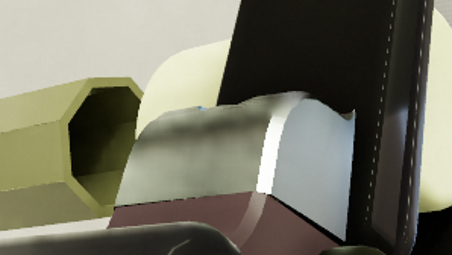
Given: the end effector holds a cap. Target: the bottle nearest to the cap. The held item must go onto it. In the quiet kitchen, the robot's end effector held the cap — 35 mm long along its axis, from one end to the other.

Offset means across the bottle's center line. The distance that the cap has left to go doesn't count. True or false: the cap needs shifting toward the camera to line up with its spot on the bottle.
False
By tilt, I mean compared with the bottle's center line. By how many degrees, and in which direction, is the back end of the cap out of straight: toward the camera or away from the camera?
3°, away from the camera
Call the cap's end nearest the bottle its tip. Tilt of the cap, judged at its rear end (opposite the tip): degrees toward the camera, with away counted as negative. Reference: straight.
-3°
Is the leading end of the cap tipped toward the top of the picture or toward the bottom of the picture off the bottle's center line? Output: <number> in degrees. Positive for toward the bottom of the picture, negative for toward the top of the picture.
1
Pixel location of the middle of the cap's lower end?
(197, 143)
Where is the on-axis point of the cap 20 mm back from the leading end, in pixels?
(326, 119)
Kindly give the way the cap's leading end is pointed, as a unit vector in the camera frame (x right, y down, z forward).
[-0.86, 0.25, 0.45]
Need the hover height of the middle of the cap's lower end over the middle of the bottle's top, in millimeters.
18
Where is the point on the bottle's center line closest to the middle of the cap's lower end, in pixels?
(208, 128)
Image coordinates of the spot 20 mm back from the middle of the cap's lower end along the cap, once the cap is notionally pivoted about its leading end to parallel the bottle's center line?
(321, 122)
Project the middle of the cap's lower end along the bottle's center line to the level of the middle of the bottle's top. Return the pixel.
(104, 159)
